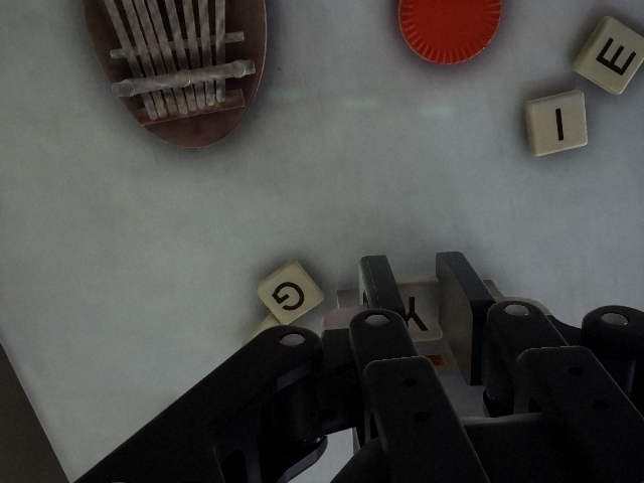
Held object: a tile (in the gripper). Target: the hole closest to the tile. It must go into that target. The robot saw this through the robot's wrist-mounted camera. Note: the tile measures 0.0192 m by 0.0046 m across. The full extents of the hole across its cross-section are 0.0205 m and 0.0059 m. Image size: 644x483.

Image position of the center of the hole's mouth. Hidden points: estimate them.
[408, 362]
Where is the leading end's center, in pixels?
[408, 339]
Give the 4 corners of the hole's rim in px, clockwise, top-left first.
[372, 359], [440, 354], [445, 364], [374, 369]
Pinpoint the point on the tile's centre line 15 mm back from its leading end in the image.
[409, 293]
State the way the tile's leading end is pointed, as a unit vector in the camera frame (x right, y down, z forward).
[0.04, 0.93, 0.36]
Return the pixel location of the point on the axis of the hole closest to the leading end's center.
[407, 343]
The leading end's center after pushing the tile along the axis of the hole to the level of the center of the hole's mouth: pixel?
[409, 357]
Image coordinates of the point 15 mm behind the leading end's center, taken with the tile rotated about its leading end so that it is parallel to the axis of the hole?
[408, 292]
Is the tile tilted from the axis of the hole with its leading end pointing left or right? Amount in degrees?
Left, 1°
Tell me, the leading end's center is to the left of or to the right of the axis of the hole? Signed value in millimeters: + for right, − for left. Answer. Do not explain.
0
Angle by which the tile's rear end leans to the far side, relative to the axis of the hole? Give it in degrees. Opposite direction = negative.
-2
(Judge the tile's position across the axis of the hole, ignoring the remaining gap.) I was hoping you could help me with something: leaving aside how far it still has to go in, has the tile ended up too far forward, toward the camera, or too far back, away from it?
back
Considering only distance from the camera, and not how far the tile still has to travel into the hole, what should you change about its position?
Move it closer to the camera
